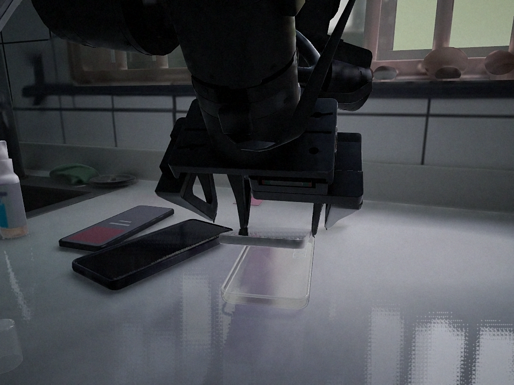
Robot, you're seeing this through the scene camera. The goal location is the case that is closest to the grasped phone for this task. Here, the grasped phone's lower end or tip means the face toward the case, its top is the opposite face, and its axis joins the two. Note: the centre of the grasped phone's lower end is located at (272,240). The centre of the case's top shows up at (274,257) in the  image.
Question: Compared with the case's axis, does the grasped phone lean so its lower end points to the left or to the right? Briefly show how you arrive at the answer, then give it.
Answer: Lower end at (272,240)
10 mm back along its center line: (272,229)
If it were straight, that would be at (272,230)
The difference has a component of 0.4 px to the right
At about 1.03 px/mm, that's 0.4 / 1.03 = 0.4 mm
Its top leans asin(0.4 / 10) = 2° that way, so its lower end points to the left
Answer: Left

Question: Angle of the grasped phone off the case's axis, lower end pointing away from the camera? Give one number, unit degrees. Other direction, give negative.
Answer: -16

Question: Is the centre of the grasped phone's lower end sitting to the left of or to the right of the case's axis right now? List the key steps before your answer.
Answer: Lower end at (272,240), case at (274,257)
Gap along the axis ≈ 20.4 mm
Pushed straight on, it lands at (272,259)
Its miss has a component of 2.6 px to the left
Scale that way ≈ 1.0 px/mm
Offset = 2.6 / 1.0 = 2.6 mm
Answer: Left

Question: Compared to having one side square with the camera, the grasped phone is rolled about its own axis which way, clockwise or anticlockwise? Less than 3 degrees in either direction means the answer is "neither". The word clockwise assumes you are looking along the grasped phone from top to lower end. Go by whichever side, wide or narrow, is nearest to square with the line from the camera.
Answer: Clockwise
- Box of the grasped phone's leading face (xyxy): [216, 233, 311, 251]
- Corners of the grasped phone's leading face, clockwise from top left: (216,245), (252,233), (311,236), (303,251)
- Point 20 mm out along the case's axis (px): (274,239)
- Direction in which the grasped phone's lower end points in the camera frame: [-0.05, 1.00, -0.03]
